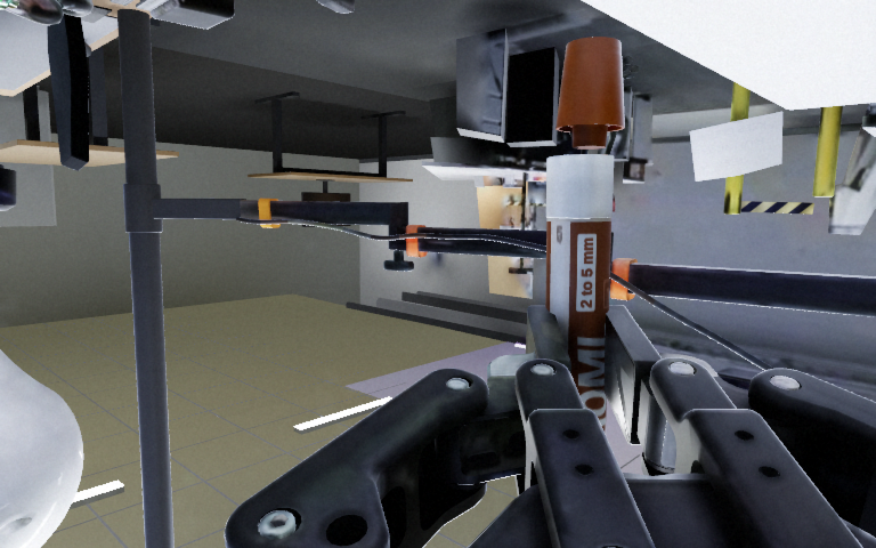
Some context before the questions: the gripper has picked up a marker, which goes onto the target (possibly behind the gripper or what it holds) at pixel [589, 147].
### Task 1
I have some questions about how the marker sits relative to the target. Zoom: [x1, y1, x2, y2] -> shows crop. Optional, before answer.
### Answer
[510, 90, 690, 270]
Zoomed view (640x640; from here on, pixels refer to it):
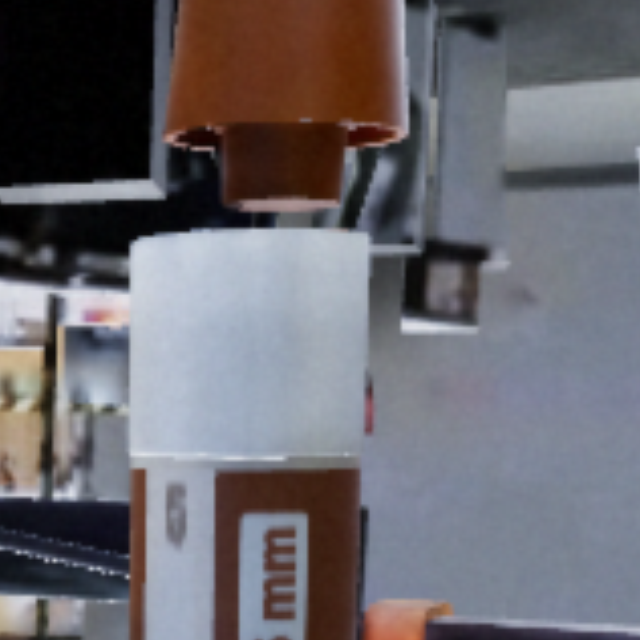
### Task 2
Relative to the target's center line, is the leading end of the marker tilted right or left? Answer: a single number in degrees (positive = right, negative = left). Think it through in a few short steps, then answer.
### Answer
Leading end at [249, 237]
20 mm back along its center line: [243, 500]
If it were straight, that would be at [238, 500]
The difference has a component of 4.9 px right
At about 13.17 px/mm, that's 4.9 / 13.17 = 0.4 mm
Its rear end leans asin(0.4 / 20) = 1° that way, so its leading end points left
=> -1
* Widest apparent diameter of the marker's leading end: 238 px
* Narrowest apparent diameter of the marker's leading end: 18 px
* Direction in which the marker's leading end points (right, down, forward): [-0.01, -0.99, -0.12]
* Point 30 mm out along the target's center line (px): [265, 585]
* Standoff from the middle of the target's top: 3.0 mm
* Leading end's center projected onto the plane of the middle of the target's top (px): [250, 198]
